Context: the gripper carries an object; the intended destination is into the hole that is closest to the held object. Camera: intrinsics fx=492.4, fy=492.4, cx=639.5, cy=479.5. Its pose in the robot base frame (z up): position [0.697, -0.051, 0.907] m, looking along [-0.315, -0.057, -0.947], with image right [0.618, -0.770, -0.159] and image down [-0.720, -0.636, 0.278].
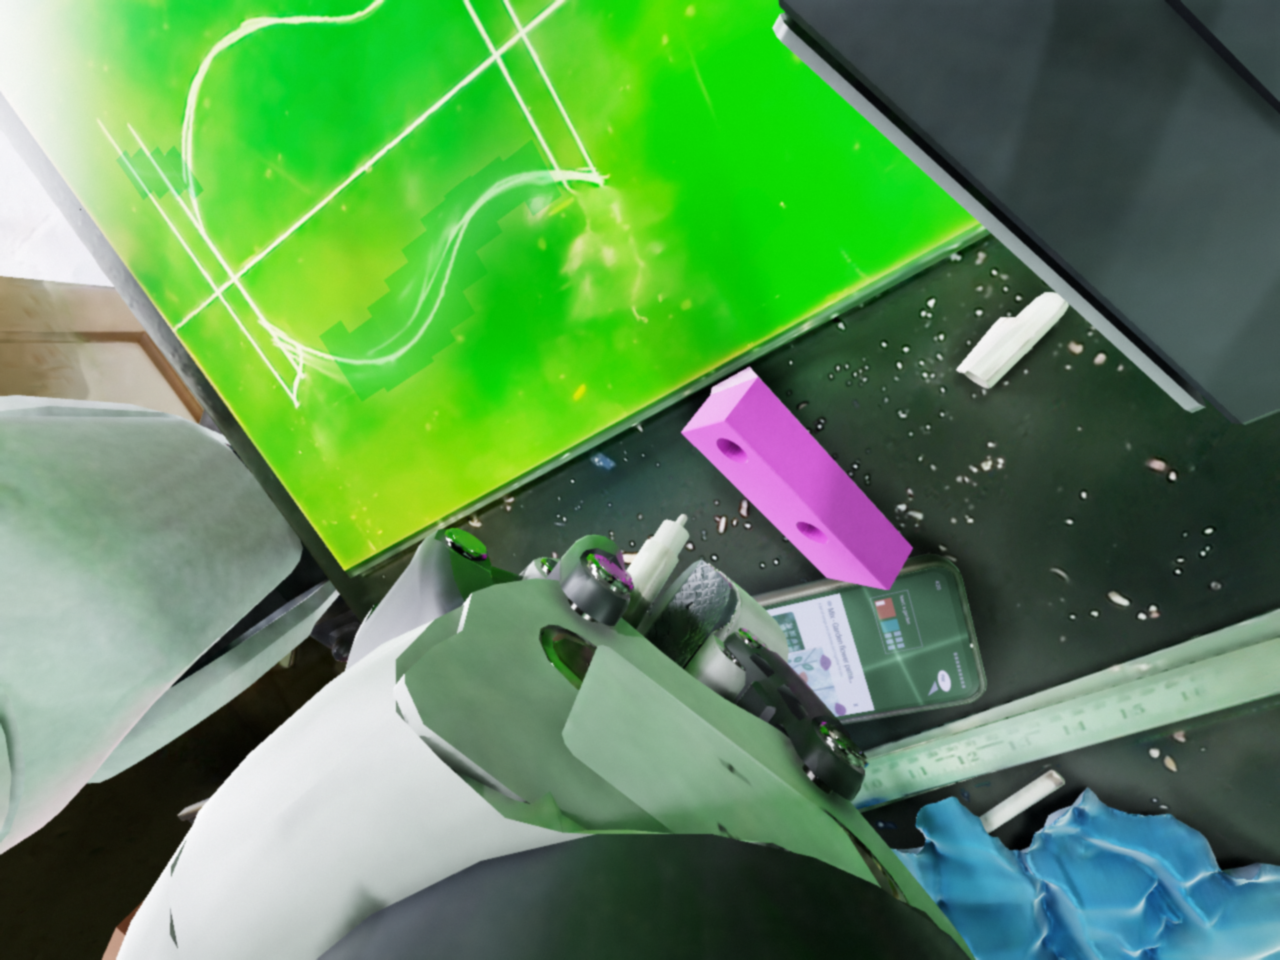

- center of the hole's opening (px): (732, 451)
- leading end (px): (685, 515)
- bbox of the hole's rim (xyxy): [716, 438, 748, 463]
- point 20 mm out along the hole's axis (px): (700, 493)
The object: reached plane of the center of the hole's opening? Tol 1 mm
no
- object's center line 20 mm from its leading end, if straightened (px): (649, 562)
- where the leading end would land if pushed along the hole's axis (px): (734, 449)
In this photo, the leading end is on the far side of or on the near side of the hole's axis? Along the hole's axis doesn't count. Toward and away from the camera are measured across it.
near side
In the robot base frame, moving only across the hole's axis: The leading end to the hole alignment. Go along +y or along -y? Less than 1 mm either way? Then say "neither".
neither
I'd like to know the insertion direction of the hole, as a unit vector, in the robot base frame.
[0.83, 0.00, -0.56]
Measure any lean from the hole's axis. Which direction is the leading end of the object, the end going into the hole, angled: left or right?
left
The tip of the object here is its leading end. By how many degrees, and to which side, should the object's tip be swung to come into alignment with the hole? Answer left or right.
4 degrees, right
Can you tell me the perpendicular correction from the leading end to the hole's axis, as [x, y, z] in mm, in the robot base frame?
[-1.3, -0.1, -1.9]
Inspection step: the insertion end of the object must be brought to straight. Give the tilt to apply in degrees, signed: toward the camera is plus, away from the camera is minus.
8°
